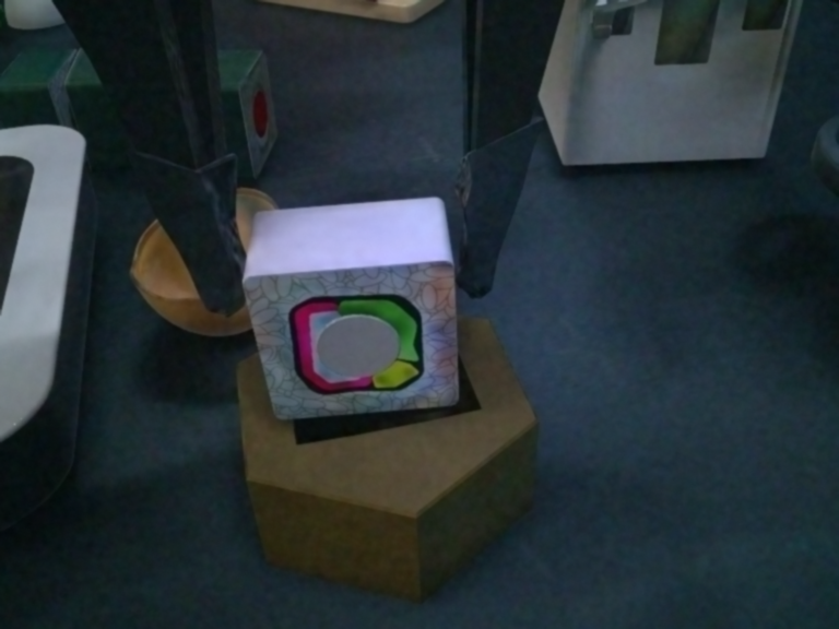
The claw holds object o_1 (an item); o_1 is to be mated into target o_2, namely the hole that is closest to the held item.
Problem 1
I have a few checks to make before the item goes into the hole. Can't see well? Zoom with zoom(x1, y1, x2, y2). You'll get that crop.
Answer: zoom(230, 140, 600, 510)
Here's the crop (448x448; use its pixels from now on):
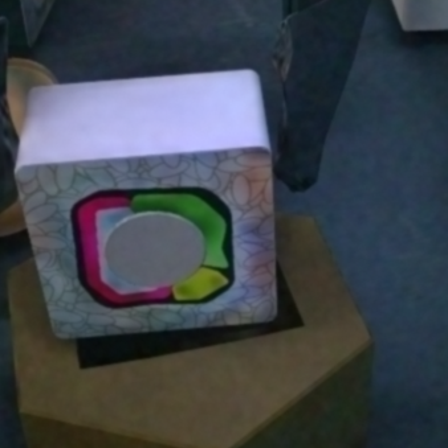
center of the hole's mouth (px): (181, 302)
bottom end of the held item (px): (165, 286)
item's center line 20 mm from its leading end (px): (153, 198)
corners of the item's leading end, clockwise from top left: (63, 253), (265, 237), (277, 321), (55, 340)
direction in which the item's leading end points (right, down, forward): [0.06, 0.76, 0.65]
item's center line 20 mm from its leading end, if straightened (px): (156, 195)
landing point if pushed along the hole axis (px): (167, 303)
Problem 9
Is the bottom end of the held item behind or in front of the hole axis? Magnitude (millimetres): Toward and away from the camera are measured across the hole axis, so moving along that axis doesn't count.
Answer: 0.0 mm
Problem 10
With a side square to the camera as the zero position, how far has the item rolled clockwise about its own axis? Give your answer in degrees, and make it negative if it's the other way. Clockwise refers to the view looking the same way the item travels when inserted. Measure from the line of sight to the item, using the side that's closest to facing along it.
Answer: 5
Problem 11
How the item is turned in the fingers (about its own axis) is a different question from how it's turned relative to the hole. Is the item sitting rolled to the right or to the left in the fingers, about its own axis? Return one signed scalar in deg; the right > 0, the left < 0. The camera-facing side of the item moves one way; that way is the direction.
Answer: 1
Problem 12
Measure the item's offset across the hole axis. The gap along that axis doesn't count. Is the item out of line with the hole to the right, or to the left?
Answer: left
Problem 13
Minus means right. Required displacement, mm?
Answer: -2.5 mm
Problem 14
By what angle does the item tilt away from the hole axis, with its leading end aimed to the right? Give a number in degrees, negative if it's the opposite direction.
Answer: 1
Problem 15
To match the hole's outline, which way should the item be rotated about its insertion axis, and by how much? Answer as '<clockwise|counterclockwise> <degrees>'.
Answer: counterclockwise 10
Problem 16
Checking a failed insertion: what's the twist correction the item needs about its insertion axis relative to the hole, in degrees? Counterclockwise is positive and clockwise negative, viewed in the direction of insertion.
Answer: 10°
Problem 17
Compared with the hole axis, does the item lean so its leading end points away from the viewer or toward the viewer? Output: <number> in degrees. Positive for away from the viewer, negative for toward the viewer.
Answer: 2
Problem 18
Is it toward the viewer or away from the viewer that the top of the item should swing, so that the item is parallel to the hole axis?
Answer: away
